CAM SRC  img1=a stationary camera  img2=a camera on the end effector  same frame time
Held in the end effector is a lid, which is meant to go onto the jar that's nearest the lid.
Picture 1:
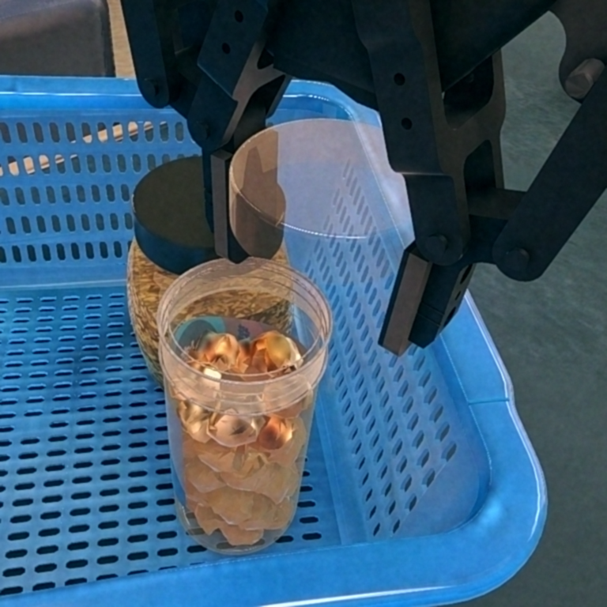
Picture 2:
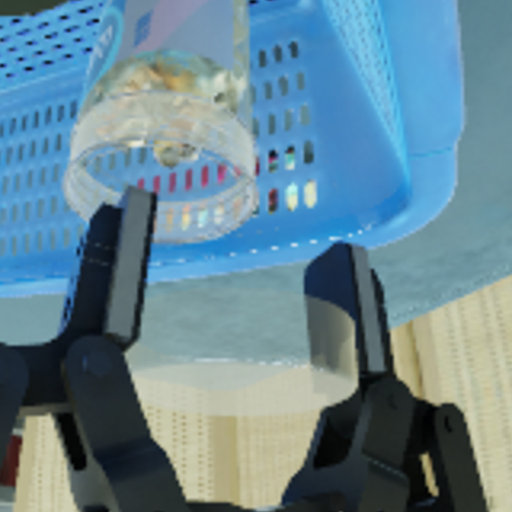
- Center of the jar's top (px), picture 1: (245, 314)
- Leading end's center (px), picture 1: (329, 217)
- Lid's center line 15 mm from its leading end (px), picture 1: (335, 170)
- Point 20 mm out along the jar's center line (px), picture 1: (248, 267)
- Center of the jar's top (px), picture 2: (159, 199)
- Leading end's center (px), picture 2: (237, 333)
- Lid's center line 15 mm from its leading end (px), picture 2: (236, 394)
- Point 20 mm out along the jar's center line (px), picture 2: (155, 264)
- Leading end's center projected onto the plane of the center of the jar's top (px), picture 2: (235, 190)
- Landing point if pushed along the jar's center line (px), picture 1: (314, 317)
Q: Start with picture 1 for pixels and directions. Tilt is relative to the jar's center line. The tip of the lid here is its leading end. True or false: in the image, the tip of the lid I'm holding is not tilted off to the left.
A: True
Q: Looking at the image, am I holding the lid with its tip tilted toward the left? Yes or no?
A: No
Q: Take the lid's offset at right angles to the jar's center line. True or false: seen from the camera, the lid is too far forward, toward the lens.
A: False
